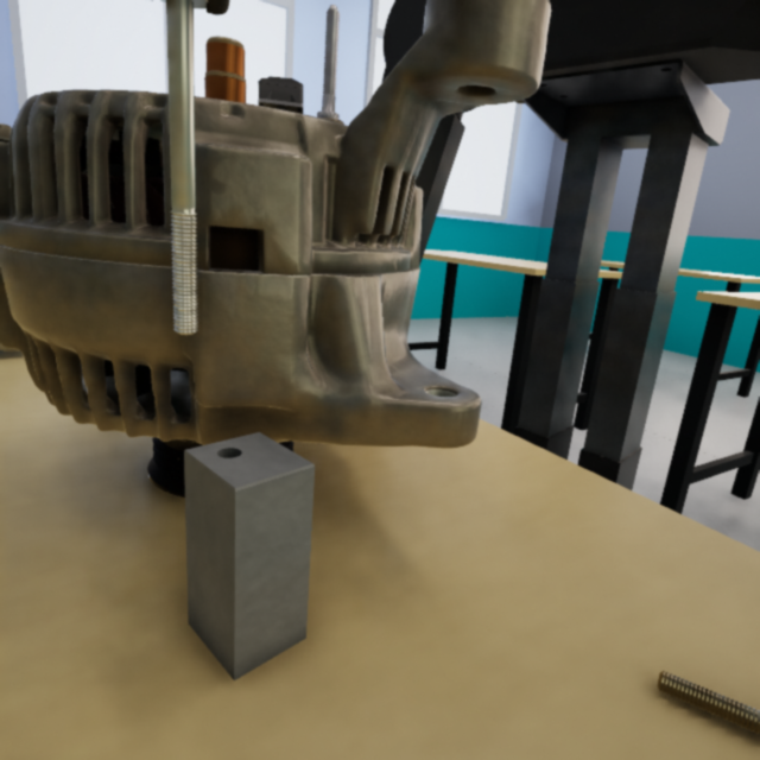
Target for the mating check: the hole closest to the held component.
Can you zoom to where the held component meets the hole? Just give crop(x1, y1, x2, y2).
crop(10, 160, 340, 490)
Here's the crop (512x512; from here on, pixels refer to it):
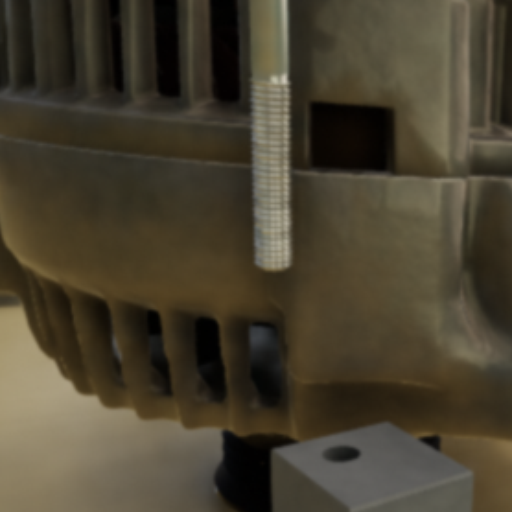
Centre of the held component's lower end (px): [273, 267]
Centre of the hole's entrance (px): [341, 453]
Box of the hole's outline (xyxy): [321, 446, 360, 461]
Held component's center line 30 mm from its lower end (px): [269, 31]
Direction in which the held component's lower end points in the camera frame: [-0.12, 0.92, 0.38]
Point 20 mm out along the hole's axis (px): [341, 321]
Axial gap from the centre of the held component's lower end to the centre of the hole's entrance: 27 mm
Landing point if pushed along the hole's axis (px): [277, 452]
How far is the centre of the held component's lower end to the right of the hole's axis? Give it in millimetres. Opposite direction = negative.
-9
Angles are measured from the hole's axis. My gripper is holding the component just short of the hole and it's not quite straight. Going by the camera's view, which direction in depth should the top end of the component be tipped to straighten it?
Away from the camera
